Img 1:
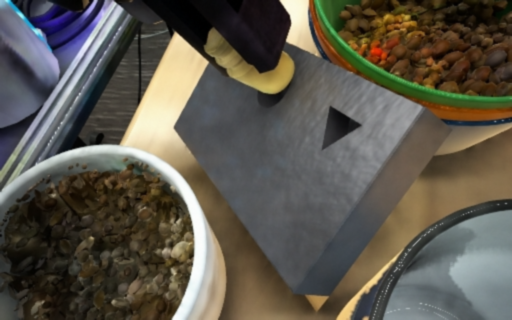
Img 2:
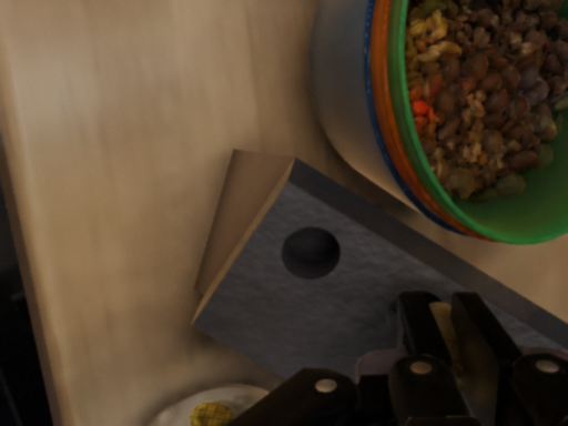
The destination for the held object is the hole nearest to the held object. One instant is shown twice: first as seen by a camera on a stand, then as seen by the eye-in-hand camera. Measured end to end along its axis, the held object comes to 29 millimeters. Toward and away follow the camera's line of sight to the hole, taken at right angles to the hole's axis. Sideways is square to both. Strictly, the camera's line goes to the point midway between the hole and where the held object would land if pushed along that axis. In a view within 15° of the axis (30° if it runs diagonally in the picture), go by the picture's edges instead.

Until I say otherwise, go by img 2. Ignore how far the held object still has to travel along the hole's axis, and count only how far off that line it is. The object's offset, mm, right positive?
5.5 mm
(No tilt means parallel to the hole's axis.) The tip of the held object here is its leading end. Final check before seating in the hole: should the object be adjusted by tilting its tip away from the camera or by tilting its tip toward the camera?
It should be adjusted by tilting its tip 3° away from the camera.
